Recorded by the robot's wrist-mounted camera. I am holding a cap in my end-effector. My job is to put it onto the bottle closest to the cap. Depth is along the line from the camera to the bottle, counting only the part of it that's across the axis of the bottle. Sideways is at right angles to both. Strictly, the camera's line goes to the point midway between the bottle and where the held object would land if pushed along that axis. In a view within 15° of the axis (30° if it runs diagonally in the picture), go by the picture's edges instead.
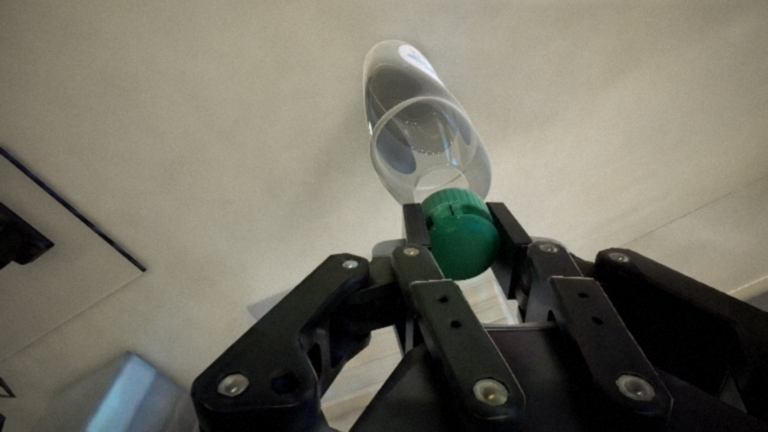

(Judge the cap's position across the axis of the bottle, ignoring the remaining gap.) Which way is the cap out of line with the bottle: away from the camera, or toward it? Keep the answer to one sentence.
It is out of line away from the camera.
